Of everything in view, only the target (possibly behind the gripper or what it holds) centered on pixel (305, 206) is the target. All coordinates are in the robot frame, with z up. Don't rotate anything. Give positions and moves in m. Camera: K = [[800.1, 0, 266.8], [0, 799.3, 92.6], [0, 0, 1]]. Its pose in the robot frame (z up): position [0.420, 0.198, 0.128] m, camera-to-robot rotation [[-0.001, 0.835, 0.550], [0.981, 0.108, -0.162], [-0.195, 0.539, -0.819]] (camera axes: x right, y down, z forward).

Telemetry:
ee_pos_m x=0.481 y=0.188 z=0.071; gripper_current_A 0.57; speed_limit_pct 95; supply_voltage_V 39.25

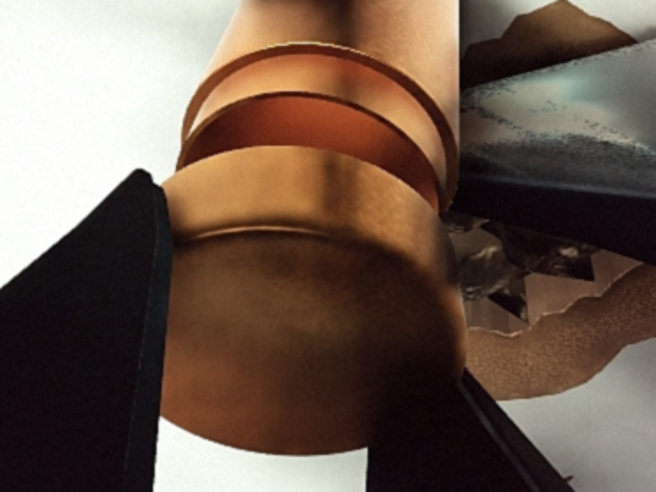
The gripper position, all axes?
x=0.481 y=0.188 z=0.071
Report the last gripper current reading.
0.57 A
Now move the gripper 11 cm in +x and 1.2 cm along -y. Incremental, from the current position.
x=0.110 y=-0.012 z=0.000
